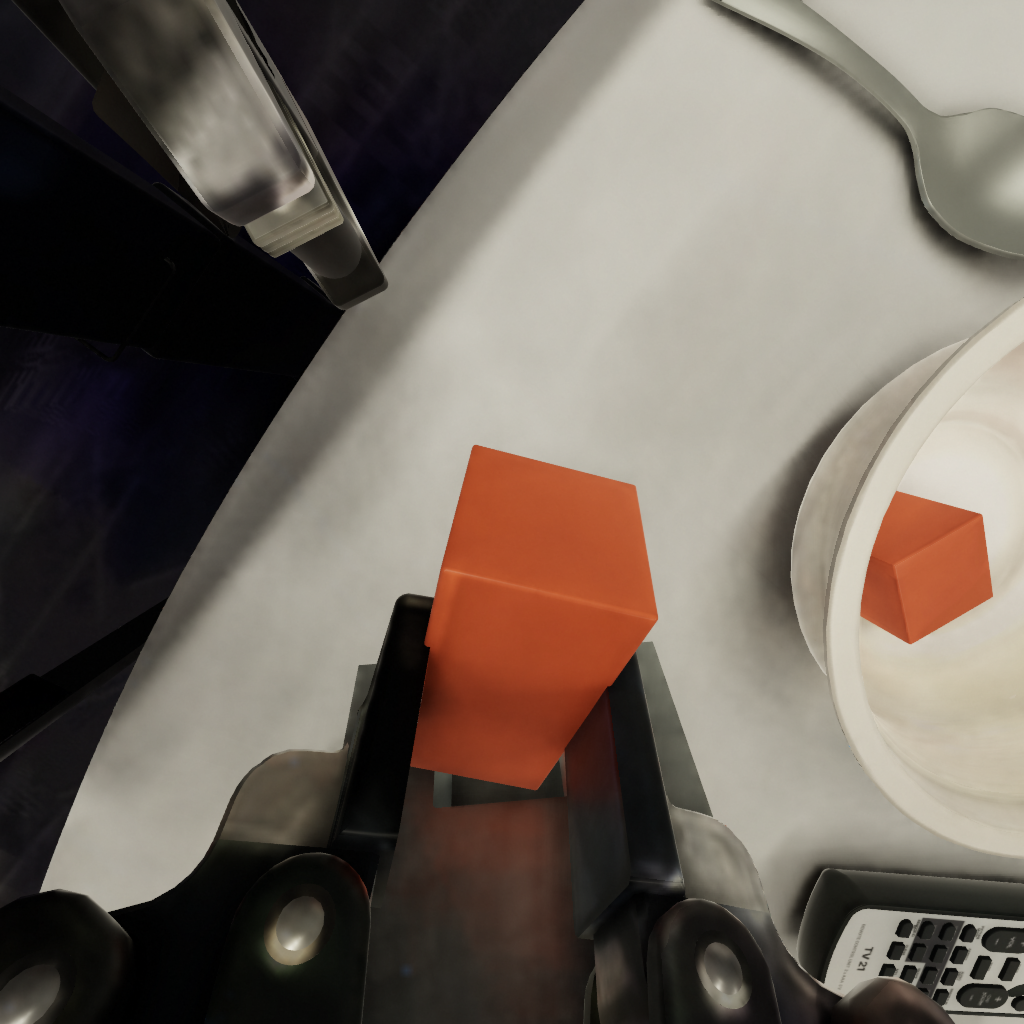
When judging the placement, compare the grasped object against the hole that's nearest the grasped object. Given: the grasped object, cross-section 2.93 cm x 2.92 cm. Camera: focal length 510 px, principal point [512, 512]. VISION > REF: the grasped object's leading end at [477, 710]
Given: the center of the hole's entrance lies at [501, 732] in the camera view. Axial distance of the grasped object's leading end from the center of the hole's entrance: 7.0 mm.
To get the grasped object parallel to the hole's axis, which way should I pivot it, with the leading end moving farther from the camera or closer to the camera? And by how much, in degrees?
closer, 5°
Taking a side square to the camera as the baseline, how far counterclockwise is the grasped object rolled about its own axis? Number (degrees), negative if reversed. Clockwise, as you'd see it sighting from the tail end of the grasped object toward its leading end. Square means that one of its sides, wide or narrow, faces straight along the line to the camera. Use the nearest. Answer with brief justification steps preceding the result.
Across its leading end, its midline runs from [413, 697] to [540, 723]
Square to the camera, that would run from [418, 684] to [538, 737]
So it's rolled about 13° counterclockwise
Answer: 13
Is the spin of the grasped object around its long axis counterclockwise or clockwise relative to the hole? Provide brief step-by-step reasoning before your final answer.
Across its leading end, its midline runs from [413, 697] to [540, 723]
Matched to the hole, that would run from [412, 706] to [540, 714]
So it's rolled about 9° clockwise
Answer: clockwise
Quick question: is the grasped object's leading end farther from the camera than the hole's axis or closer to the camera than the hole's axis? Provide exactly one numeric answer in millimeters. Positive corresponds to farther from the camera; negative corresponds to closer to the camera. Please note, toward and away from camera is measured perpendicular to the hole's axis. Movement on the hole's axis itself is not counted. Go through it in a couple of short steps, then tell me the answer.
Leading end at [477, 710], hole at [501, 732]
Gap along the axis ≈ 7.0 mm
Pushed straight in, it lands at [480, 726]
Its miss has a component of 8.6 px farther from the camera
Scale that way ≈ 4.13 px/mm
Offset = 8.6 / 4.13 = 2.1 mm
Answer: 2.1
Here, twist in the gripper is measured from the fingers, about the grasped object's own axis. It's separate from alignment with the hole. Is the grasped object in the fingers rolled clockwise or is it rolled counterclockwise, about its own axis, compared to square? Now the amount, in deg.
clockwise, 3°
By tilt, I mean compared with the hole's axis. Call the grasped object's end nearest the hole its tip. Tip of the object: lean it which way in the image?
Right
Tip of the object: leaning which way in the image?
Left
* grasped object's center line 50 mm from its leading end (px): [538, 561]
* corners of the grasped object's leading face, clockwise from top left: [427, 642], [542, 666], [537, 792], [396, 765]
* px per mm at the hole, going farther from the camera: 4.2
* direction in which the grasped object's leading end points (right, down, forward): [-0.24, 0.73, 0.64]
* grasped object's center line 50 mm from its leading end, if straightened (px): [453, 546]
